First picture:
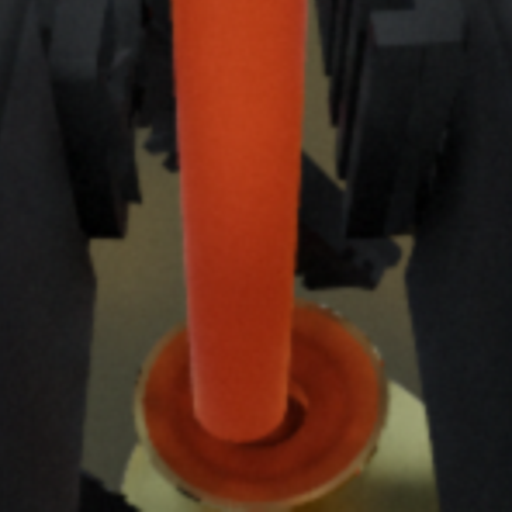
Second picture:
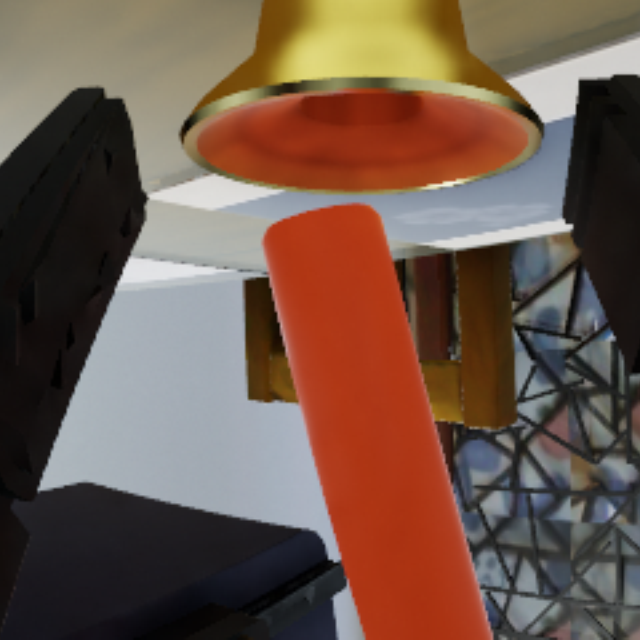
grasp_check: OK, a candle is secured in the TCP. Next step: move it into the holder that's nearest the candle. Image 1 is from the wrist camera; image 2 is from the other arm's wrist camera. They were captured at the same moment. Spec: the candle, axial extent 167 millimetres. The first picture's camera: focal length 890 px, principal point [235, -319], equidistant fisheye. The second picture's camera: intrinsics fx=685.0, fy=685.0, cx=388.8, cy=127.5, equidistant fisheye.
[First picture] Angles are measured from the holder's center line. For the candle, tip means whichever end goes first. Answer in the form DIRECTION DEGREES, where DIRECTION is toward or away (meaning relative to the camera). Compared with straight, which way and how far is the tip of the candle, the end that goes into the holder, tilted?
toward 9
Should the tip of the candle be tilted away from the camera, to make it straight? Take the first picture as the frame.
Yes
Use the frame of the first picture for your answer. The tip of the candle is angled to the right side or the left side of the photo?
It is angled to the left side.
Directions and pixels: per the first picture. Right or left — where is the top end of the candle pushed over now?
It is pushed over to the right.
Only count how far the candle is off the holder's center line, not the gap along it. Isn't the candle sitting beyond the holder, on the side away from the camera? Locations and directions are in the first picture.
No
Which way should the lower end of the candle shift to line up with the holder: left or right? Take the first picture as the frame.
right
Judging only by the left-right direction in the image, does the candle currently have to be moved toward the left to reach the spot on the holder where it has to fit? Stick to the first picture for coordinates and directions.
No
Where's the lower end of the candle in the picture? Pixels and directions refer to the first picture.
[240, 408]
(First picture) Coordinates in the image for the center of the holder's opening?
[259, 398]
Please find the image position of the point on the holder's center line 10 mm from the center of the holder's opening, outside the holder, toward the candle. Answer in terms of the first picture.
[252, 375]
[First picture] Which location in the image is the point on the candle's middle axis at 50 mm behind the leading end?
[239, 151]
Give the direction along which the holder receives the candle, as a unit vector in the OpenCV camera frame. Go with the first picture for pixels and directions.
[0.11, 0.90, 0.42]
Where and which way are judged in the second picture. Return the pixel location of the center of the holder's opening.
[362, 154]
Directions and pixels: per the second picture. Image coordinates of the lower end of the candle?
[319, 220]
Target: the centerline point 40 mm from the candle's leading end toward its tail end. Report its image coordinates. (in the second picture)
[424, 622]
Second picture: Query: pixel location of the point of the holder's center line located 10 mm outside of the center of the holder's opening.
[364, 257]
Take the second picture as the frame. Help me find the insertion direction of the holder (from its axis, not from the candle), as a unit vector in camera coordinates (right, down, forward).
[-0.03, -0.95, 0.32]
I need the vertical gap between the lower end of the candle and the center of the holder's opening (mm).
6.4 mm
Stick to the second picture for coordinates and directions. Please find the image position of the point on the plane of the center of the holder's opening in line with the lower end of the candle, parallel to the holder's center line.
[319, 155]
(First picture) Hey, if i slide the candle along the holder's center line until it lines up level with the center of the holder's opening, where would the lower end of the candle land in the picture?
[245, 422]
